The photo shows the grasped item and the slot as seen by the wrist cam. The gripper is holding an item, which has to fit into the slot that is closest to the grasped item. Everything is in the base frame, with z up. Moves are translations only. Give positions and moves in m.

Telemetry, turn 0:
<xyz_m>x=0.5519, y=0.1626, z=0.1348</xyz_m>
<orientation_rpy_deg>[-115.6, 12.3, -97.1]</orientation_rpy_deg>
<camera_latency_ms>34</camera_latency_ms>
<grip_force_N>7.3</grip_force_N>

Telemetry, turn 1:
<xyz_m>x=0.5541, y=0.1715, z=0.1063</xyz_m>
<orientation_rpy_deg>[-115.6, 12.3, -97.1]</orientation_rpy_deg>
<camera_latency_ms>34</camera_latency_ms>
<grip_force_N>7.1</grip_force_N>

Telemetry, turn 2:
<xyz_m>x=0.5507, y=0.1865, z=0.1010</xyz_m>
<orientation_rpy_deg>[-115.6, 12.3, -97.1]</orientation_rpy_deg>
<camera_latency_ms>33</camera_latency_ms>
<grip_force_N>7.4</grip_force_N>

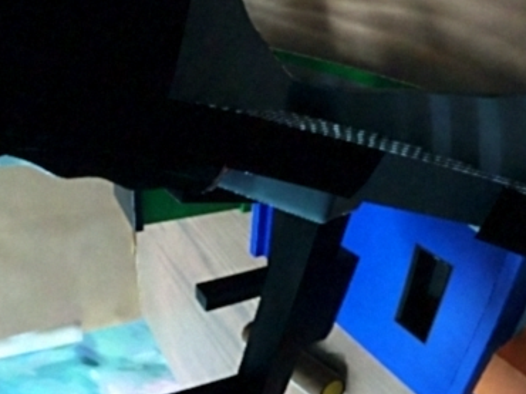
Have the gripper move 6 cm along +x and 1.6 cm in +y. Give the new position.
x=0.6107, y=0.2025, z=0.1010

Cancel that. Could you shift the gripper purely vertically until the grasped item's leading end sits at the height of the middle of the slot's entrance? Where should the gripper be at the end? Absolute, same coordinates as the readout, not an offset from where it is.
x=0.5507, y=0.1865, z=0.0773
